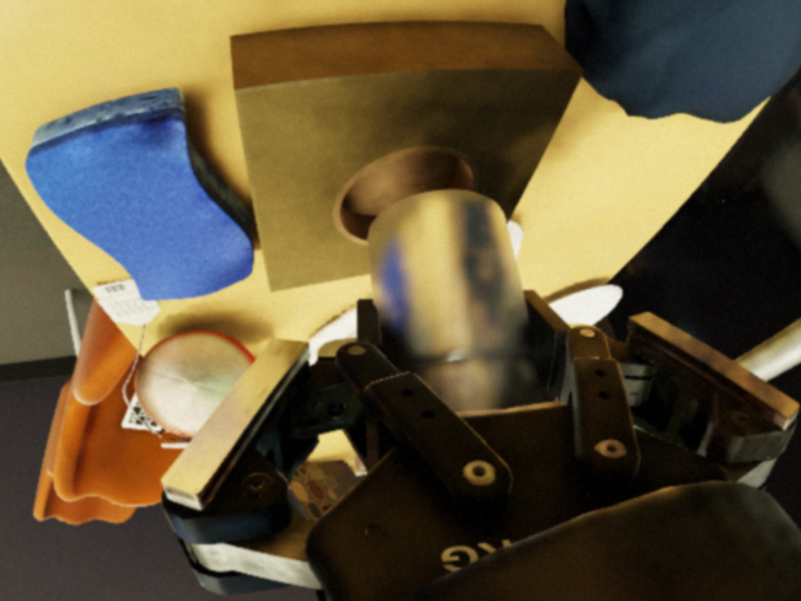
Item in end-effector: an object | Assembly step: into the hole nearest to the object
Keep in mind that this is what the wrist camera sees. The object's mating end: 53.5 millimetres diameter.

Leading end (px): (434, 219)
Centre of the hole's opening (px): (408, 201)
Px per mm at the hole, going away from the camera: 1.4
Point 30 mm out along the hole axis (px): (432, 264)
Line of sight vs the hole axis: 55 degrees
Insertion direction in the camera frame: [-0.24, -0.83, 0.50]
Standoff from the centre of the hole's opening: 12 mm
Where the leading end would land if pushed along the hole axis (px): (424, 195)

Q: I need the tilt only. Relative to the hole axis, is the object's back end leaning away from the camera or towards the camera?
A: Away

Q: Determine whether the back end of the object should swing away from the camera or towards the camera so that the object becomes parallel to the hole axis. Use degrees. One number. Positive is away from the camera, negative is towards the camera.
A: -5

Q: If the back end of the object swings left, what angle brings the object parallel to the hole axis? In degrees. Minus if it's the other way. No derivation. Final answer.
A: -11

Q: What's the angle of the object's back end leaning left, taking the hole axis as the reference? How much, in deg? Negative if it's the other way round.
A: 11
